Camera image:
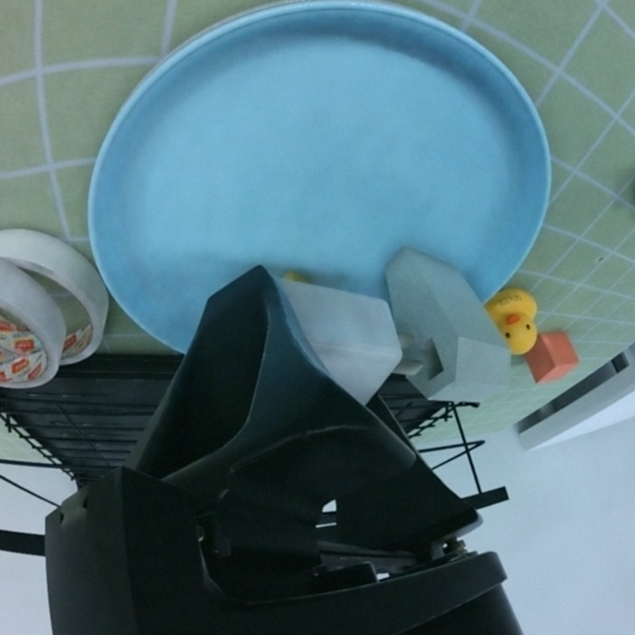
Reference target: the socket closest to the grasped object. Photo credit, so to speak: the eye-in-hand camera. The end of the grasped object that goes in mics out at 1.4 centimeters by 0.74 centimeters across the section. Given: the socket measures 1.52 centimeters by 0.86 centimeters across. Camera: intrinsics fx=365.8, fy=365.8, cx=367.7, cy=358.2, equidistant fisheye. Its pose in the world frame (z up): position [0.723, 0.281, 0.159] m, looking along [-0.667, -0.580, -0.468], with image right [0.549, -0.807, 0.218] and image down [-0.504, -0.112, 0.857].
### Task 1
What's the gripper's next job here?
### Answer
Swing the grasped object's back end 10° toward the viewer, pivoting on its leading end. Turn it 6° clockwise, as seen from its back end. Move the grasped object 0.5 mm toward the bottom of the picture and 0.6 mm toward the viewer. Then guide it straight in.
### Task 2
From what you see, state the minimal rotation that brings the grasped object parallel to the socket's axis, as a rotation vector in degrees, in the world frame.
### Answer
[6, 0, -8]
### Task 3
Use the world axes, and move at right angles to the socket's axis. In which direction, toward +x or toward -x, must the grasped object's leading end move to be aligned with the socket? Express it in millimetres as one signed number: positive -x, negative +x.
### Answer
-0.2
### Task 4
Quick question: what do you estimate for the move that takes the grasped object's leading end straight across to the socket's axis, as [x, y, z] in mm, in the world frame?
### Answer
[0.2, 0.0, 0.8]
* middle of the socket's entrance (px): (430, 358)
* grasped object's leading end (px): (415, 354)
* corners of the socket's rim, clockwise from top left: (418, 348), (432, 336), (444, 370), (429, 381)
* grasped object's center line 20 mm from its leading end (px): (367, 347)
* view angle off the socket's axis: 45°
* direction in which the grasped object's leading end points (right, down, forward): [0.89, 0.13, 0.43]
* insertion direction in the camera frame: [0.81, 0.11, 0.58]
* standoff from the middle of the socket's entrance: 7.8 mm
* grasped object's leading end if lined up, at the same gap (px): (416, 356)
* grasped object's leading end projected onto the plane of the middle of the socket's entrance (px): (429, 357)
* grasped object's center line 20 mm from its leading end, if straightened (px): (372, 348)
